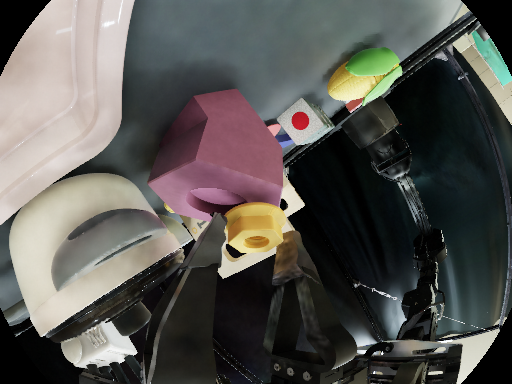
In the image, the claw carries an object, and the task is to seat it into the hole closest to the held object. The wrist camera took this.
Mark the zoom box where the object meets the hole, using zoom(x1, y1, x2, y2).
zoom(180, 110, 380, 310)
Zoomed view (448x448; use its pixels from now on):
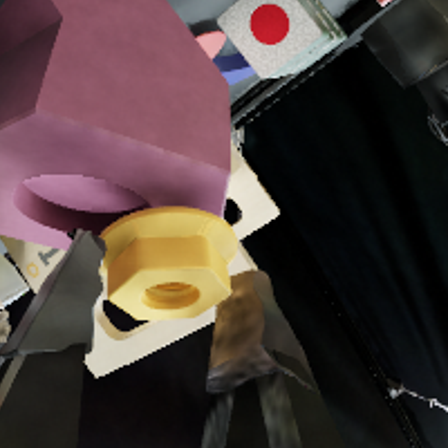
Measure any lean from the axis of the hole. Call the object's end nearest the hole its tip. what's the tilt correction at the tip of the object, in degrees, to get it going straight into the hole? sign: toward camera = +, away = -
+15°
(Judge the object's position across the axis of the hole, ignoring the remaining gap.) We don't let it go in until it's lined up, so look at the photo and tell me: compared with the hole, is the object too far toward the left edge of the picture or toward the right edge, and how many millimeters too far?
Toward the right edge, 22 mm
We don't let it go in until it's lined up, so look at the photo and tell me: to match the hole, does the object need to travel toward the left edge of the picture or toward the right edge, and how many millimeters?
Toward the left edge, 22 mm
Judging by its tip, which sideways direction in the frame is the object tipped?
Left
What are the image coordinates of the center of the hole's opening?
[82, 210]
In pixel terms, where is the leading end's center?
[166, 250]
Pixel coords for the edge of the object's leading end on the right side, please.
[234, 250]
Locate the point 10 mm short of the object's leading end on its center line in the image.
[169, 286]
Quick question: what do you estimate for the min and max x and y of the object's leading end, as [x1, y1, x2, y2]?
[95, 205, 236, 284]
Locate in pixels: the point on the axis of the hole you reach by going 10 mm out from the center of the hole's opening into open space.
[76, 247]
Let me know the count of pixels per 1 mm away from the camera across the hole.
1.6
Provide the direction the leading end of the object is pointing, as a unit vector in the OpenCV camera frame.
[-0.08, -0.74, 0.67]
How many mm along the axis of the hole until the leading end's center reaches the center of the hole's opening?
9 mm
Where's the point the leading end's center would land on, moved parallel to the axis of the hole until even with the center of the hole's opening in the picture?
[168, 217]
